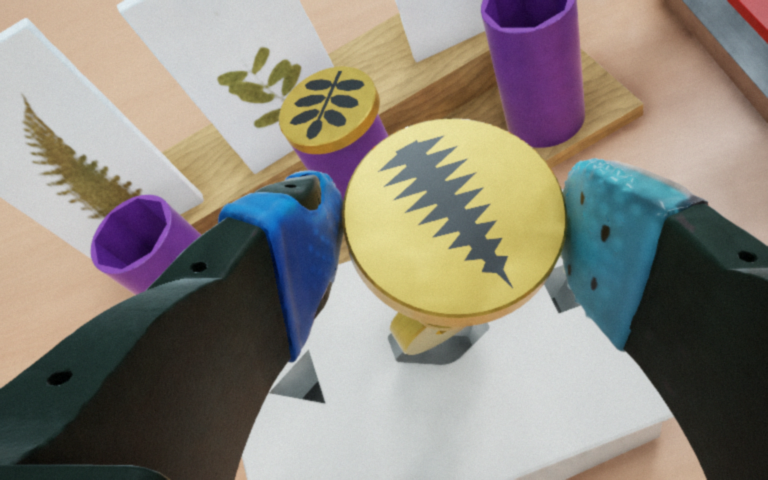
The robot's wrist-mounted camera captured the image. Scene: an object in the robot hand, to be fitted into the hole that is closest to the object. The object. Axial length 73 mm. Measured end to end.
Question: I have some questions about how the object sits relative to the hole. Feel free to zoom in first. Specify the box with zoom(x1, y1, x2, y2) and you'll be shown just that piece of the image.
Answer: zoom(340, 170, 610, 440)
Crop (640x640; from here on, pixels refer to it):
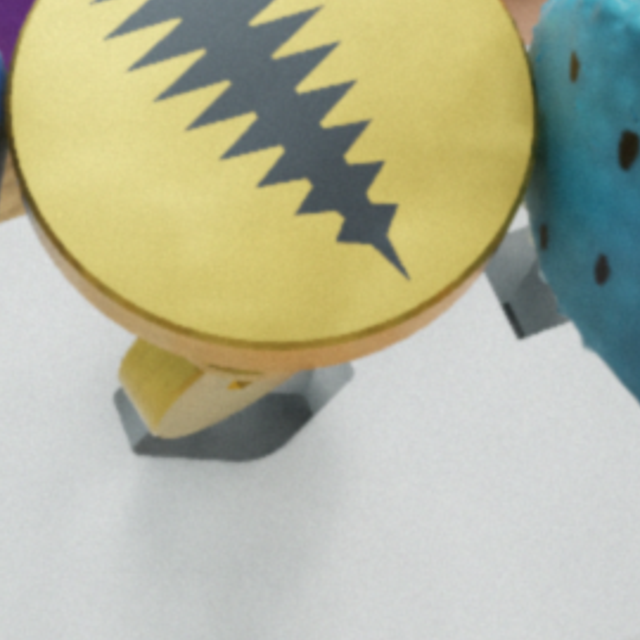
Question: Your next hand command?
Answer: It's lined up and straight, so guide it straight in.
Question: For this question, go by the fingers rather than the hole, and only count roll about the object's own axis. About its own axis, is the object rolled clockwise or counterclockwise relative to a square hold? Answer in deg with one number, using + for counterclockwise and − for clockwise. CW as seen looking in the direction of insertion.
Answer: +31
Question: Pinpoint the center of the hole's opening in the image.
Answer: (233, 385)
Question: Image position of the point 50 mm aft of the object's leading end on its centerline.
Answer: (255, 212)
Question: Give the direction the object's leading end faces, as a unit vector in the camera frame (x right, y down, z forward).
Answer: [0.05, 0.42, 0.91]
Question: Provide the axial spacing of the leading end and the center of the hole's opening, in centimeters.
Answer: 0.41 cm
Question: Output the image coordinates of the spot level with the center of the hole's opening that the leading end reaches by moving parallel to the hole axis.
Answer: (234, 385)
